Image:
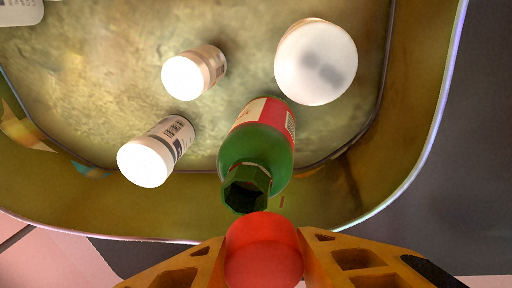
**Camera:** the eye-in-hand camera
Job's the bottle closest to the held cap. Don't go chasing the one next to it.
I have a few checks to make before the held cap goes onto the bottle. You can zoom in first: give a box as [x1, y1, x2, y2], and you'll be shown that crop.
[200, 128, 360, 288]
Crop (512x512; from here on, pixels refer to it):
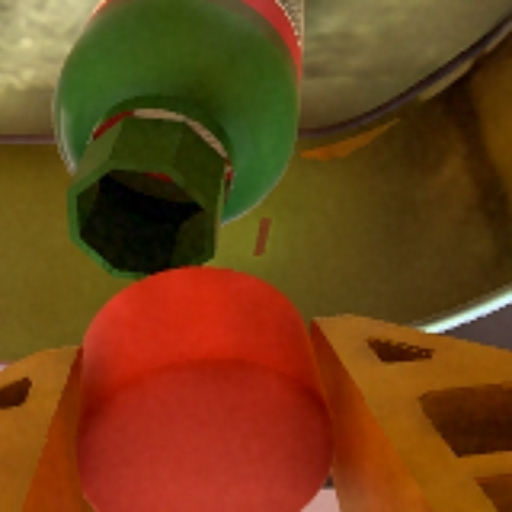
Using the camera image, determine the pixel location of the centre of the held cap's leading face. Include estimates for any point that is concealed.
(195, 357)
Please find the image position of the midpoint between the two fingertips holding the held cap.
(201, 369)
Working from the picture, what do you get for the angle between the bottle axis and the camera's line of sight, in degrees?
42
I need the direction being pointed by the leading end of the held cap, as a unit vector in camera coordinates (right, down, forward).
[-0.06, -0.39, 0.92]
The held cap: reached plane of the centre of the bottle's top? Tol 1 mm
no
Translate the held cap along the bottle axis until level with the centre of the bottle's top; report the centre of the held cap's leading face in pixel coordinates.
(213, 259)
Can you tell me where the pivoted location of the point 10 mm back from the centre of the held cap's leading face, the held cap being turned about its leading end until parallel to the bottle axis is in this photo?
(182, 431)
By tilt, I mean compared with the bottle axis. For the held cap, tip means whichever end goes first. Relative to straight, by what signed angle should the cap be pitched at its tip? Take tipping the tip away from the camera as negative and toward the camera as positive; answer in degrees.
+8°
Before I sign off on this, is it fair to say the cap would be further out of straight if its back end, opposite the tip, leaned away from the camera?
No
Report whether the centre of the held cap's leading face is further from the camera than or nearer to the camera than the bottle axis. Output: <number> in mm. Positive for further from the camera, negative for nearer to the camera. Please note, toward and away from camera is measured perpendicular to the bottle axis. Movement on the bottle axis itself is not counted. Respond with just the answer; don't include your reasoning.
2.9
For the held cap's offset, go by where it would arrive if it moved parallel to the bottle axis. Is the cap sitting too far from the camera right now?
Yes
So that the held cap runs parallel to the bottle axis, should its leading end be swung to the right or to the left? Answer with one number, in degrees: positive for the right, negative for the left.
11
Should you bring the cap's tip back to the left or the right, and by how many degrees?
The right, 11°
